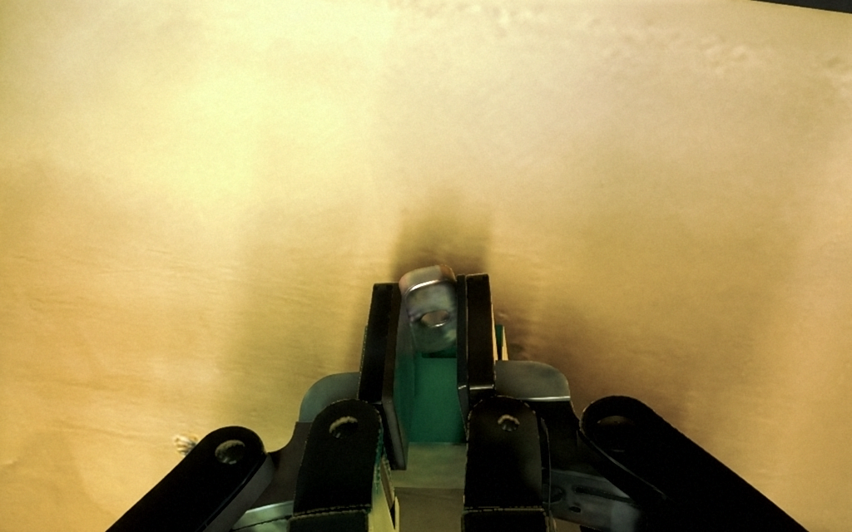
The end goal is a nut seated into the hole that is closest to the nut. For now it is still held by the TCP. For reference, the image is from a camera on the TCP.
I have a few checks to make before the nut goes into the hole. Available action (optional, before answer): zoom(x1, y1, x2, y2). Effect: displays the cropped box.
zoom(380, 270, 510, 400)
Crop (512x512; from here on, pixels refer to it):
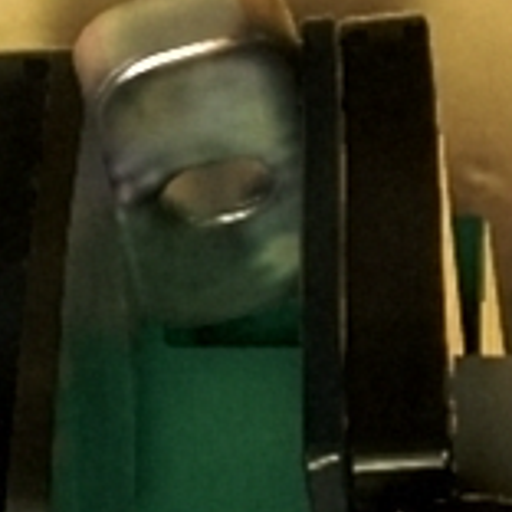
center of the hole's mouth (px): [275, 303]
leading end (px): [232, 287]
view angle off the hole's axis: 29.5°
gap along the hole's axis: 3.5 mm
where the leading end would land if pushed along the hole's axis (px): [240, 315]
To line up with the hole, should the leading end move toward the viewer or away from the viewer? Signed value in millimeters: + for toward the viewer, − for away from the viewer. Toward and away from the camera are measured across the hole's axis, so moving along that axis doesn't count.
-0.2
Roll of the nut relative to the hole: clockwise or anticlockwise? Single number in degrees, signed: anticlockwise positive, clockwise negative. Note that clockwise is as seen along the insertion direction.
+17.9
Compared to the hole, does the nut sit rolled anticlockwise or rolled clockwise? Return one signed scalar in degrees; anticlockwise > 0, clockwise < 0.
+17.9
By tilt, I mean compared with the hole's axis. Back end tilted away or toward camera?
away
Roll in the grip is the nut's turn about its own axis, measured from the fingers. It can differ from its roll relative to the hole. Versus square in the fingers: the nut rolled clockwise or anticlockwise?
anticlockwise
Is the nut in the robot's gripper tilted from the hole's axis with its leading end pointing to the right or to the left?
left
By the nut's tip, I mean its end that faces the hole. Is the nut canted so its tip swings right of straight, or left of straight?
Left
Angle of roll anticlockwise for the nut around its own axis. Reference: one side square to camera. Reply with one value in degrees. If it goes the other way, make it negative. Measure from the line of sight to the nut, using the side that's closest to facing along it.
+4.1
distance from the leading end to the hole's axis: 2.2 mm
